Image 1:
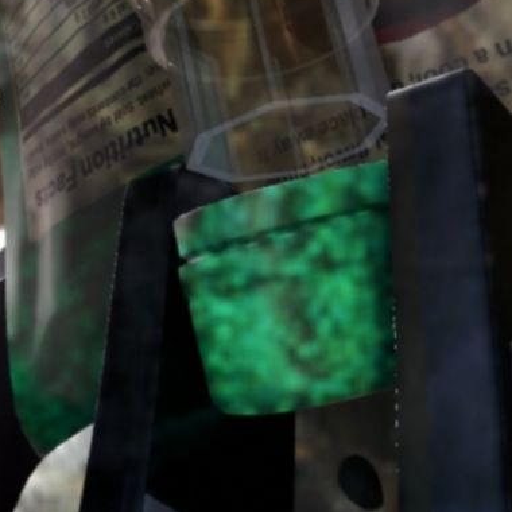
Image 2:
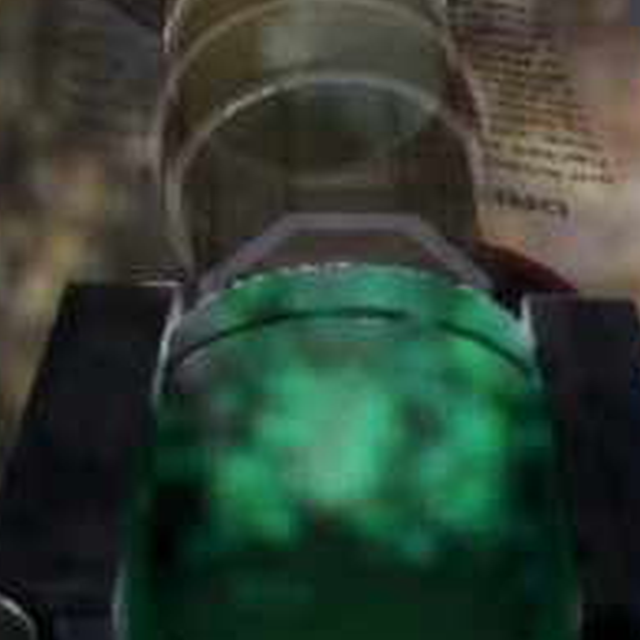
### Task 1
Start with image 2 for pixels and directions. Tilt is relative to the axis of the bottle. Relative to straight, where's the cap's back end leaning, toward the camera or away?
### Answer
It's leaning away from the camera.
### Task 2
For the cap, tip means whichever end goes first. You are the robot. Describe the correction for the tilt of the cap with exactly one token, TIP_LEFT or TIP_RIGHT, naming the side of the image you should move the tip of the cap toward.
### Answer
TIP_LEFT
